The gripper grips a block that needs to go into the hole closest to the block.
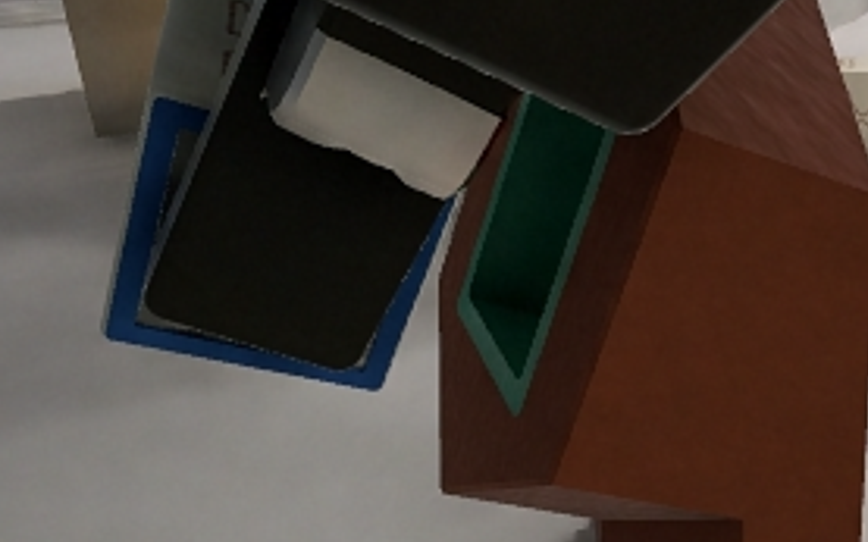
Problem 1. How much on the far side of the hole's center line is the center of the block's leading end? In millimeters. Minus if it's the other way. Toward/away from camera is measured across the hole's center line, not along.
-1.0
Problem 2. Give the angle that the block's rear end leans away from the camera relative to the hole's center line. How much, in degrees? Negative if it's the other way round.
0
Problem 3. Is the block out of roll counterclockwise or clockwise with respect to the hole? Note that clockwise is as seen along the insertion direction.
clockwise
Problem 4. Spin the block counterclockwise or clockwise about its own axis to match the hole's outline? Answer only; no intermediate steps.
counterclockwise
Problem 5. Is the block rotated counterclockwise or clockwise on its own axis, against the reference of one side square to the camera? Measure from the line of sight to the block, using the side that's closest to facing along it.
clockwise
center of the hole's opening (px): (528, 220)
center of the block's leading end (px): (415, 218)
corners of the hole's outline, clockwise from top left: (537, 76), (607, 125), (518, 383), (467, 294)
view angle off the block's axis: 78°
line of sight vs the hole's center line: 72°
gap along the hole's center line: 13.7 mm
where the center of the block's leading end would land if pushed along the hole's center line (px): (524, 248)
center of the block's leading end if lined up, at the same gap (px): (420, 190)
